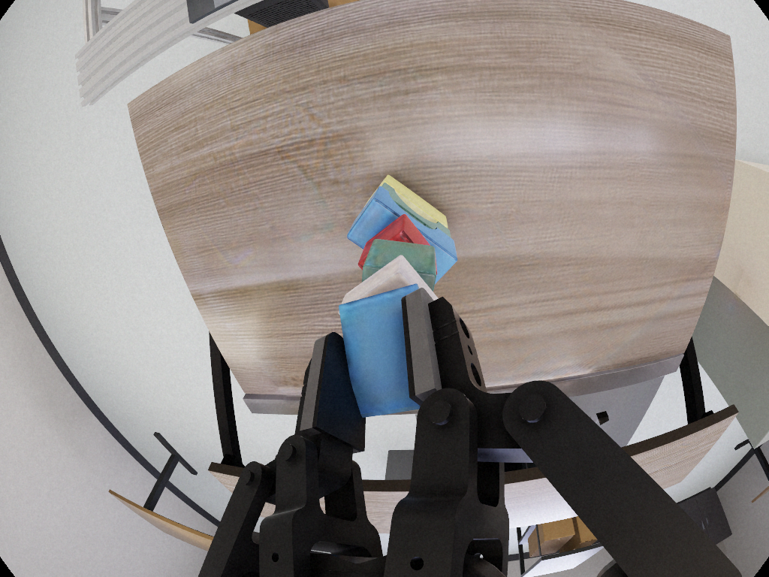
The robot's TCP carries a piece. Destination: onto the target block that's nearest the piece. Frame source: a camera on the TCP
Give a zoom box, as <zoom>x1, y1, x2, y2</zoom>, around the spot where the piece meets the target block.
<zoom>300, 190, 530, 420</zoom>
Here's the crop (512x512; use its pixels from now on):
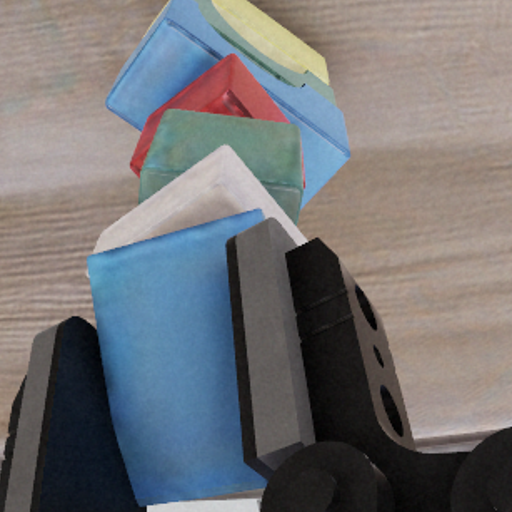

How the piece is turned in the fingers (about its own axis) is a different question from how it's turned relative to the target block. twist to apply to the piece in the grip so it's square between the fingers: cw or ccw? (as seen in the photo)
ccw

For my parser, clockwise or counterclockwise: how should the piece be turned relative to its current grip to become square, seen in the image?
counterclockwise

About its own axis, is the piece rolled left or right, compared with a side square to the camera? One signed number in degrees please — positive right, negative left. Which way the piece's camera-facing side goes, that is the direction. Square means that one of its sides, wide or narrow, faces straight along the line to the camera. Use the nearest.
-27

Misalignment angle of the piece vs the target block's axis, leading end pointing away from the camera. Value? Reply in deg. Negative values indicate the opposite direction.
0

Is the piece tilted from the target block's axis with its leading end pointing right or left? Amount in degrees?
0°

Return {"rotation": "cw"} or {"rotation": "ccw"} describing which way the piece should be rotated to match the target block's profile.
{"rotation": "ccw"}

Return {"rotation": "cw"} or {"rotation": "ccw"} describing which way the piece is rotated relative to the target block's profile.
{"rotation": "cw"}

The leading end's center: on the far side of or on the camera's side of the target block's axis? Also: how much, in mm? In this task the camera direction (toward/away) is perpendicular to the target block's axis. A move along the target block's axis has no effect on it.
0.2 mm to the camera's side

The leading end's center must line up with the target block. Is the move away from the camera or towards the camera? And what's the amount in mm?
0.2 mm away

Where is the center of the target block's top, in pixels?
(203, 290)

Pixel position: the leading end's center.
(203, 301)

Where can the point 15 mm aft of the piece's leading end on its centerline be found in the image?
(194, 362)

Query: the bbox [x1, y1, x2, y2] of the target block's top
[80, 179, 328, 381]

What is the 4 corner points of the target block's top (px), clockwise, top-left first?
(80, 276), (221, 179), (328, 303), (189, 381)

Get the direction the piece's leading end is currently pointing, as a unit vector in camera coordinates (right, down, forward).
[0.10, -0.51, 0.86]

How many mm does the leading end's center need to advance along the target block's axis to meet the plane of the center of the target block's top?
3.2 mm

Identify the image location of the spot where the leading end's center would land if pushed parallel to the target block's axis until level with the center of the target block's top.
(205, 289)
